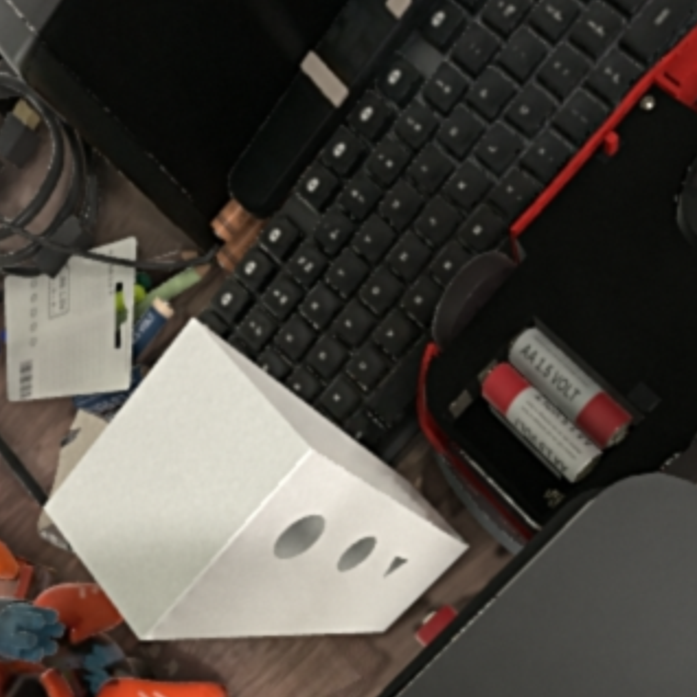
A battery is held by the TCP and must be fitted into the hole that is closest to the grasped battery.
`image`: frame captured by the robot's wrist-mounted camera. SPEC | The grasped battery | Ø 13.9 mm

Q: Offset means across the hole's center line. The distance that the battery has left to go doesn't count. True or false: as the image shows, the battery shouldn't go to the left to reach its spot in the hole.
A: False

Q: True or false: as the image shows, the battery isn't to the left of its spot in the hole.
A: True

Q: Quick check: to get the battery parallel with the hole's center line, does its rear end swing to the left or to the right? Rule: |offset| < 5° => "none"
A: none
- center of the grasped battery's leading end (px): (428, 616)
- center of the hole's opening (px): (356, 554)
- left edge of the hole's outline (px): (338, 570)
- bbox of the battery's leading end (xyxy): [412, 601, 444, 632]
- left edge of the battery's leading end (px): (412, 632)
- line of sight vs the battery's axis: 84°

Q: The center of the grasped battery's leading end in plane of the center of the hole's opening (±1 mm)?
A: no
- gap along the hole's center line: 32 mm
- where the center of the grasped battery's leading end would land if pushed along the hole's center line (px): (362, 542)
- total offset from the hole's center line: 5 mm
